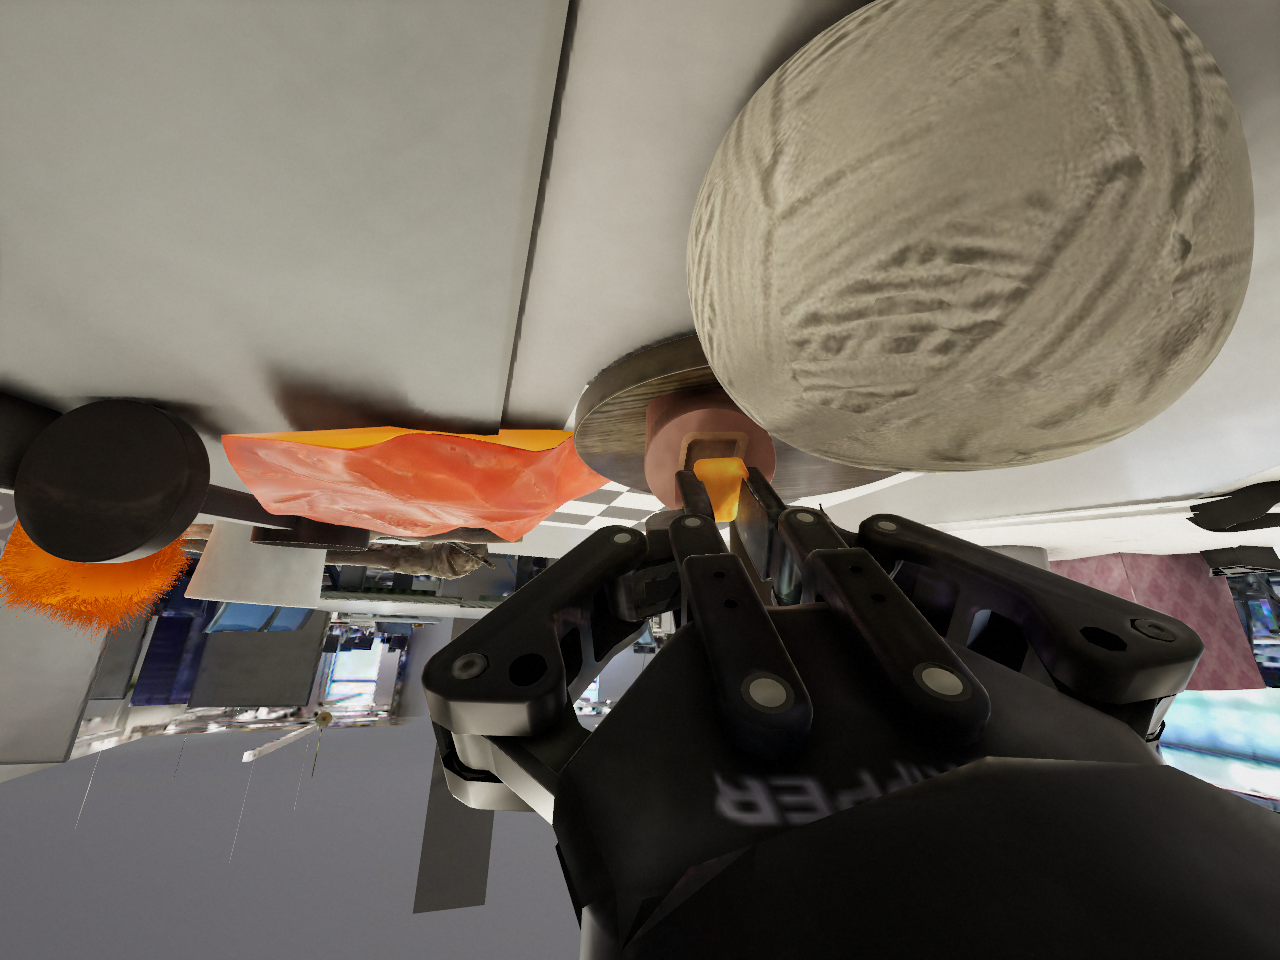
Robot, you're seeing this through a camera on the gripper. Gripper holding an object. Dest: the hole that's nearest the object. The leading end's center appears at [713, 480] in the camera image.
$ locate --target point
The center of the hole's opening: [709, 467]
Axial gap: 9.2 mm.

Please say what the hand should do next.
Tilt the object's rear end 3.9° left and 5.2° towards the camera, pivoting on its leading end. Then push it straight in.

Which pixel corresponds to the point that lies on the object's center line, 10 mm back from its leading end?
[718, 498]

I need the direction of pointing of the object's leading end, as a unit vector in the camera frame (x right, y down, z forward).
[-0.04, -0.60, 0.80]

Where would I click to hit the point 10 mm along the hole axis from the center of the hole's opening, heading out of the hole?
[712, 482]

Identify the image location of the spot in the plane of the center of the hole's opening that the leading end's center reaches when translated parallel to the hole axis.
[711, 466]
